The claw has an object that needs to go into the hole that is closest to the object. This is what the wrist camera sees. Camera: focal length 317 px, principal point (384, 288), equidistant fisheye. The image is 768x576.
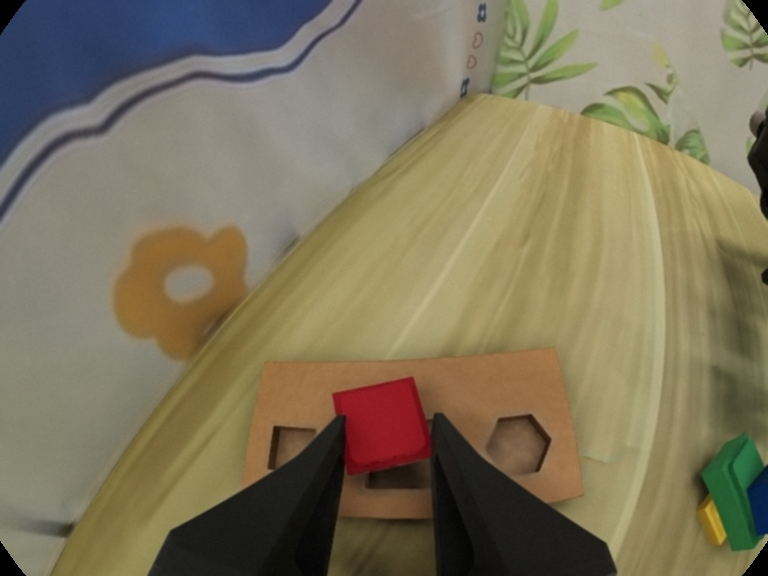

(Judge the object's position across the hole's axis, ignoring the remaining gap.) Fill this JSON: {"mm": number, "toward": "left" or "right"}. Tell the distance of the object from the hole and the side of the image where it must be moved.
{"mm": 5.6, "toward": "right"}
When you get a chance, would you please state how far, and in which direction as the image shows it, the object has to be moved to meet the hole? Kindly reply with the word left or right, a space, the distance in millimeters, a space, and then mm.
right 5.6 mm
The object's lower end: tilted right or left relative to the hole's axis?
left
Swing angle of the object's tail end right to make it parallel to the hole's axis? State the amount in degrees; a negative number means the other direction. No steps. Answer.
-7
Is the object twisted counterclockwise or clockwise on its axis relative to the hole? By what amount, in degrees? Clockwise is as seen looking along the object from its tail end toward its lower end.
counterclockwise, 14 degrees
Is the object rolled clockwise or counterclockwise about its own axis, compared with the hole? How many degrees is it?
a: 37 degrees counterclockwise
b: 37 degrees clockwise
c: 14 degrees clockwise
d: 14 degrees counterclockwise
d
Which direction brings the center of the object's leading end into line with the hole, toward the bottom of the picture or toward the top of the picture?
down
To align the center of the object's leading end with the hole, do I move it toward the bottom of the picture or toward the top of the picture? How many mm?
down, 6.0 mm
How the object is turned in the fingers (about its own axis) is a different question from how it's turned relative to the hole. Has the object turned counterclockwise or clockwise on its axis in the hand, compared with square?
counterclockwise
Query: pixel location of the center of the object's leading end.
(382, 429)
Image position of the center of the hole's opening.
(402, 453)
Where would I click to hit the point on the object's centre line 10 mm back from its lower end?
(382, 424)
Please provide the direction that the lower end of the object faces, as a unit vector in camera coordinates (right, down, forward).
[0.00, 0.59, 0.81]
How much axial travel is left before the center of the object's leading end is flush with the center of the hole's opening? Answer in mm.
Can't tell exactly when looking along the axis: probably 23 to 39 mm. A look from the side would help.
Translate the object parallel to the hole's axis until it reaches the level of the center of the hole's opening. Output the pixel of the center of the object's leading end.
(390, 442)
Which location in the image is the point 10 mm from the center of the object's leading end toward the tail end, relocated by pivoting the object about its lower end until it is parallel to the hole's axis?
(378, 422)
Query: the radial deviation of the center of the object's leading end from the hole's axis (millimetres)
8.2 mm
